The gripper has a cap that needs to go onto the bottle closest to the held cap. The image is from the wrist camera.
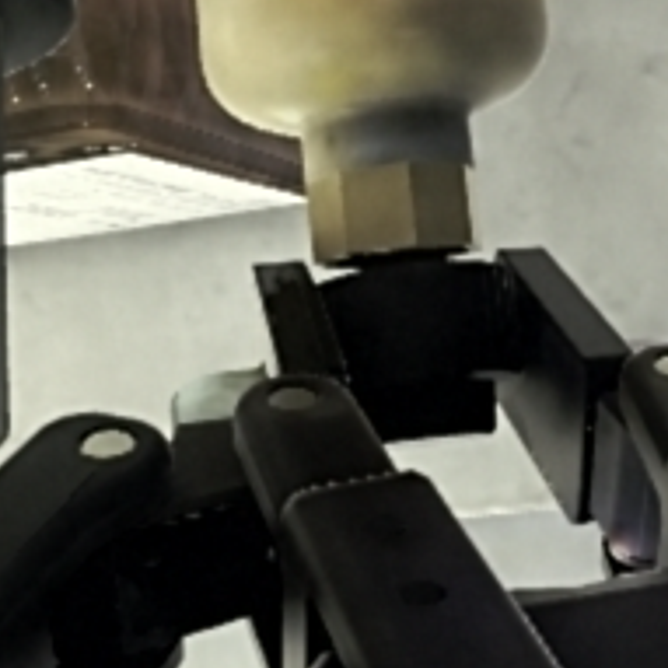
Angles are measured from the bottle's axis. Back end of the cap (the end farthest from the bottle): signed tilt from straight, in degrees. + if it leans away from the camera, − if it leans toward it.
-5°
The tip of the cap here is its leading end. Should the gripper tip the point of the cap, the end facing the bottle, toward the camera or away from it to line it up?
Toward the camera
